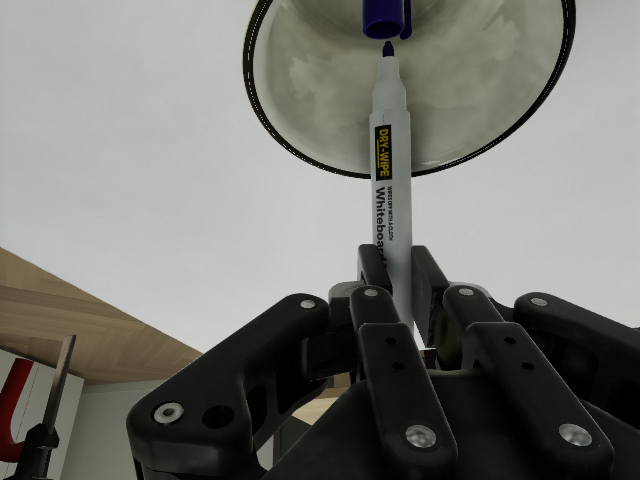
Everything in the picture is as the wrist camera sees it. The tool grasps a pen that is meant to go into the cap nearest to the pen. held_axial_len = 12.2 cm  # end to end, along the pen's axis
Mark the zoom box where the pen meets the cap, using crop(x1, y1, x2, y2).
crop(340, 0, 450, 110)
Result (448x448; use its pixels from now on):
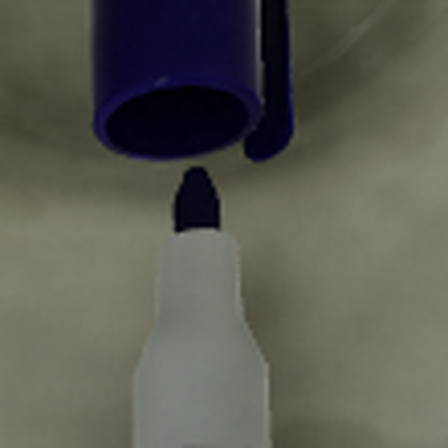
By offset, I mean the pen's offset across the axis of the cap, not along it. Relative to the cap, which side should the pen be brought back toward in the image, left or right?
Left
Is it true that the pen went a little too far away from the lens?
Yes
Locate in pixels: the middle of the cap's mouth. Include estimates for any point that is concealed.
(176, 122)
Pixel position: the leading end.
(195, 166)
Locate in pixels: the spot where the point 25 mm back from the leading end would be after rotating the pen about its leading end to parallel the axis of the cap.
(202, 432)
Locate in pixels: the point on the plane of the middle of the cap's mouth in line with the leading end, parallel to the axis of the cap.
(194, 132)
